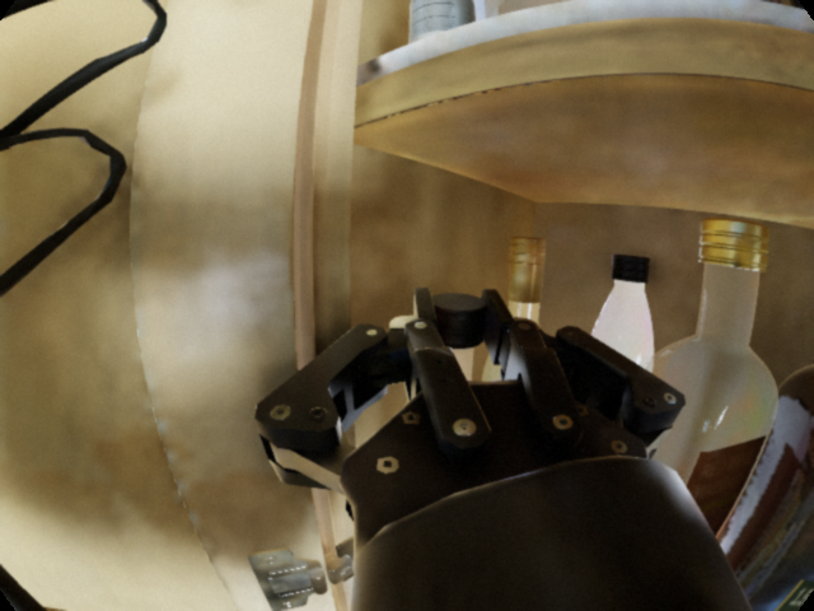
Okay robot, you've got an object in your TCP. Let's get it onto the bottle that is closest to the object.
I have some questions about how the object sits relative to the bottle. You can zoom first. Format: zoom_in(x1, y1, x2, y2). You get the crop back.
zoom_in(400, 250, 530, 380)
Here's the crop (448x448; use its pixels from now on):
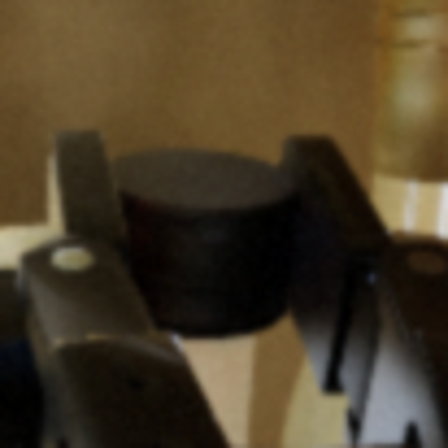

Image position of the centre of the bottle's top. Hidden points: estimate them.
(172, 334)

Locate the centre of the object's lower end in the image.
(189, 297)

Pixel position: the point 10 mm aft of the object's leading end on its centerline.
(194, 234)

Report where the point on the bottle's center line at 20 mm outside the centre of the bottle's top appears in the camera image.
(179, 205)

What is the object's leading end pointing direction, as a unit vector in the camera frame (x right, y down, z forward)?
[-0.02, 0.95, 0.32]

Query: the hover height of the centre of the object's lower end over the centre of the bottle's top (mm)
7

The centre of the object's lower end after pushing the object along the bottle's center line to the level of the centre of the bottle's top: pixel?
(186, 340)

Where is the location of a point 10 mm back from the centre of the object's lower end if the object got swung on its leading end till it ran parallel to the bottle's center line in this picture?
(192, 231)

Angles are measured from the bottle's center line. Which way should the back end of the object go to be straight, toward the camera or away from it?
Away from the camera, by 8°.

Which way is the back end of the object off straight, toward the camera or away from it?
Toward the camera, by 8°.

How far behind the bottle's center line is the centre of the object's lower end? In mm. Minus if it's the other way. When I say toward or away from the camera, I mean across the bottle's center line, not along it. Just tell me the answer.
-2
